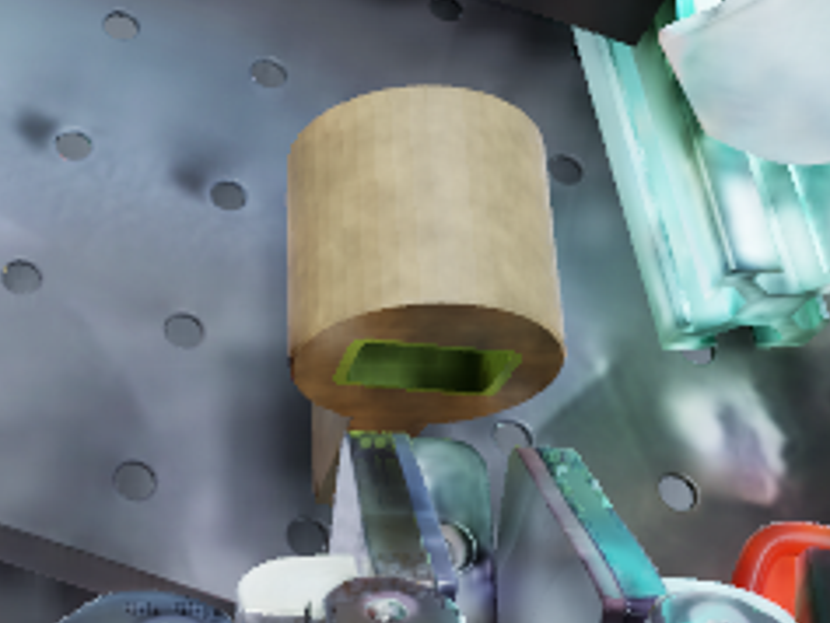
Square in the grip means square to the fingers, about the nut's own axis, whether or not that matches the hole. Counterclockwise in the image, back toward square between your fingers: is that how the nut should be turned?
Yes
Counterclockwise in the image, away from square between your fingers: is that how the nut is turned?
No
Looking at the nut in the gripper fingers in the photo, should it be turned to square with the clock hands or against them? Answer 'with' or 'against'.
against
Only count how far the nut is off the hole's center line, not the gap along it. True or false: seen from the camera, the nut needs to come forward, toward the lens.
True
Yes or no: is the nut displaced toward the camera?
No
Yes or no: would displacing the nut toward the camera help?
Yes
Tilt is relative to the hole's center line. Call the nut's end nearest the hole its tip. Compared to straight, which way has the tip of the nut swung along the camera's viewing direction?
Toward the camera
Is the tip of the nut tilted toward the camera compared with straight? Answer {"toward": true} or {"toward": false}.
{"toward": true}
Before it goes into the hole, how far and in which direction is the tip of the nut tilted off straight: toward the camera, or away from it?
6° toward the camera
